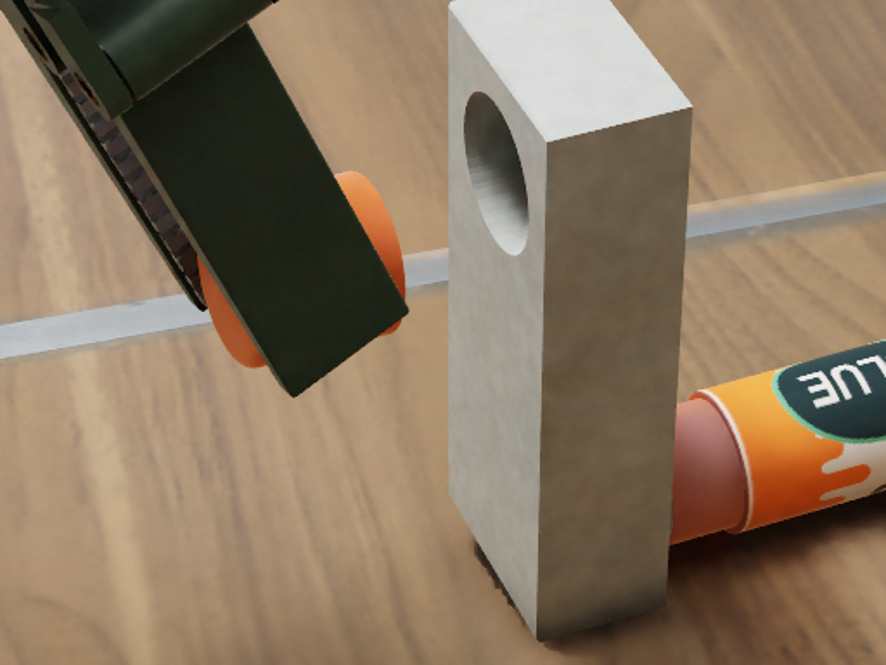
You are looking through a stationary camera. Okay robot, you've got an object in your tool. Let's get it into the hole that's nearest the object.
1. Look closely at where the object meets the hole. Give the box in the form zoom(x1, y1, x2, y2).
zoom(230, 0, 620, 390)
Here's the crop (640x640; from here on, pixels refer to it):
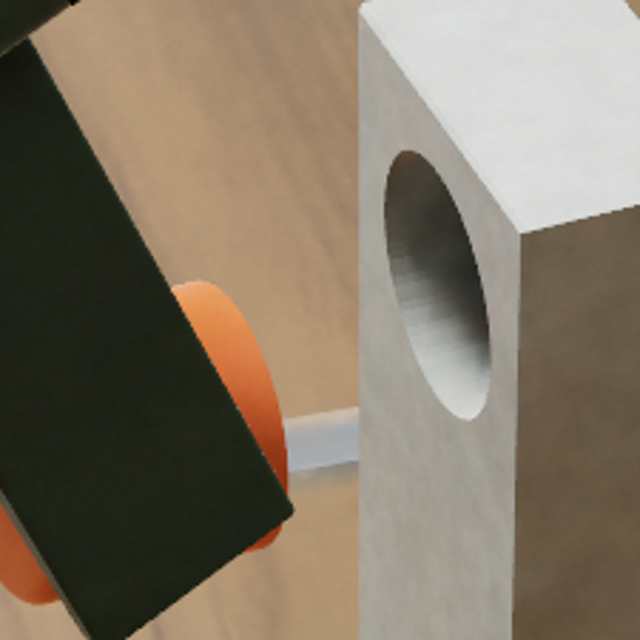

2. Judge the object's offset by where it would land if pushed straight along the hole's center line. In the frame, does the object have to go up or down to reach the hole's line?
It has to go up in the frame.

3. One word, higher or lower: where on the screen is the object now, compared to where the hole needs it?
lower

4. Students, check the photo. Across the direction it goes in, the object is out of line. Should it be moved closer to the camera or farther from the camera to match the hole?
Farther

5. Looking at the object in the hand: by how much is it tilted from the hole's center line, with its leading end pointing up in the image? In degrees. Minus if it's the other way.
0

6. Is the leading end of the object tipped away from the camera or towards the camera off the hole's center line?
Away

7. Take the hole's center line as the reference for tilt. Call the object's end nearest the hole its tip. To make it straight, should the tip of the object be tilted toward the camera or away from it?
The tip should be tilted 5° toward the camera.

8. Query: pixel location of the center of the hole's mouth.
[436, 284]

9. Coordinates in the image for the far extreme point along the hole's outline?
[395, 295]

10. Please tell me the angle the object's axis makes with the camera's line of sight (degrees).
69°

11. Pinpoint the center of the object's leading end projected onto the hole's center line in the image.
[196, 344]

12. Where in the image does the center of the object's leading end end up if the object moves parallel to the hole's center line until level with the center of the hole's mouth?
[471, 354]
